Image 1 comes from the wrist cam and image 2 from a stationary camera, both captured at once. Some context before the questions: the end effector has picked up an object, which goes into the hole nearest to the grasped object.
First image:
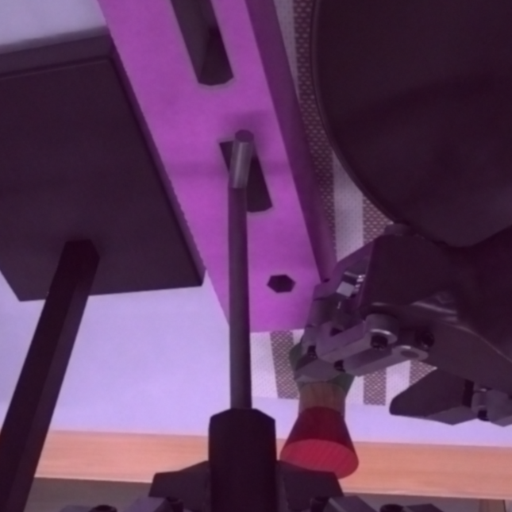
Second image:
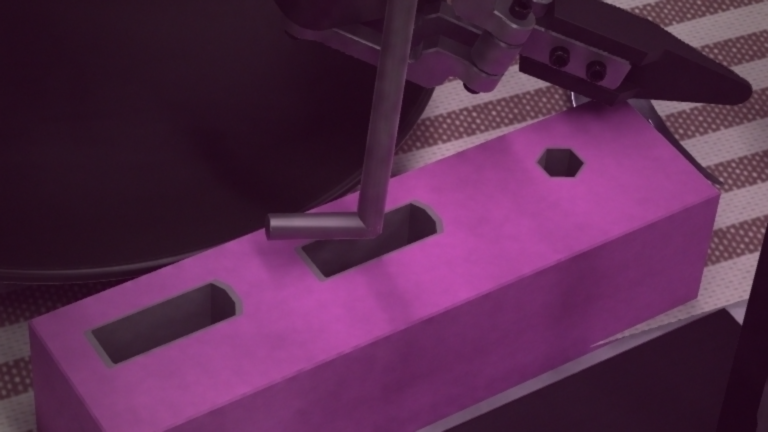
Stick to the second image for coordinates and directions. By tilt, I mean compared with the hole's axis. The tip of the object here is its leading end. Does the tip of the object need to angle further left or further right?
Further right
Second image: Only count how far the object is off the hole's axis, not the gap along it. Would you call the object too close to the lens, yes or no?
Yes
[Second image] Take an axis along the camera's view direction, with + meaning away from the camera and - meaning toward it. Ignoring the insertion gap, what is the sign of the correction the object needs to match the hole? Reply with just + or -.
+
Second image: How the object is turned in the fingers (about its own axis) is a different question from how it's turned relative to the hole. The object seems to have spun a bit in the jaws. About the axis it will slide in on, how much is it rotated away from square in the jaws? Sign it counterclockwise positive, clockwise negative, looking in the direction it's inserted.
-6°
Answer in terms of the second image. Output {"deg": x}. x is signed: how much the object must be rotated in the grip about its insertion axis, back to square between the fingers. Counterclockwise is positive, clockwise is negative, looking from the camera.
{"deg": 6}
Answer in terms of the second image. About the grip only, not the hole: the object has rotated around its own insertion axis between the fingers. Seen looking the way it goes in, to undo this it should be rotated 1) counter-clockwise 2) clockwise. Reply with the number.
1
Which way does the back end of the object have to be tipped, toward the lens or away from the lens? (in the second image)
Toward the lens
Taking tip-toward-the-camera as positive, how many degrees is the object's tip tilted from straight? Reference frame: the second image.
9 degrees
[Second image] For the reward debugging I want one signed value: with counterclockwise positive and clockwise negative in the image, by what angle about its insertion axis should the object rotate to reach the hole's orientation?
21°
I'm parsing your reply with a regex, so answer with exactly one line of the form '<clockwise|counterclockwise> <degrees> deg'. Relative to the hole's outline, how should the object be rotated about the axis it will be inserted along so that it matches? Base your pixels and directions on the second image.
counterclockwise 21 deg
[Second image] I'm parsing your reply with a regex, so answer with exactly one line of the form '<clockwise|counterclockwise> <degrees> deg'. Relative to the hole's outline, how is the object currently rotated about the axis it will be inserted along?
clockwise 21 deg
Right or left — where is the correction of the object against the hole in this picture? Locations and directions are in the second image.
Right
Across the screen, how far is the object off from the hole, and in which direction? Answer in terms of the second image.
12 mm to the left
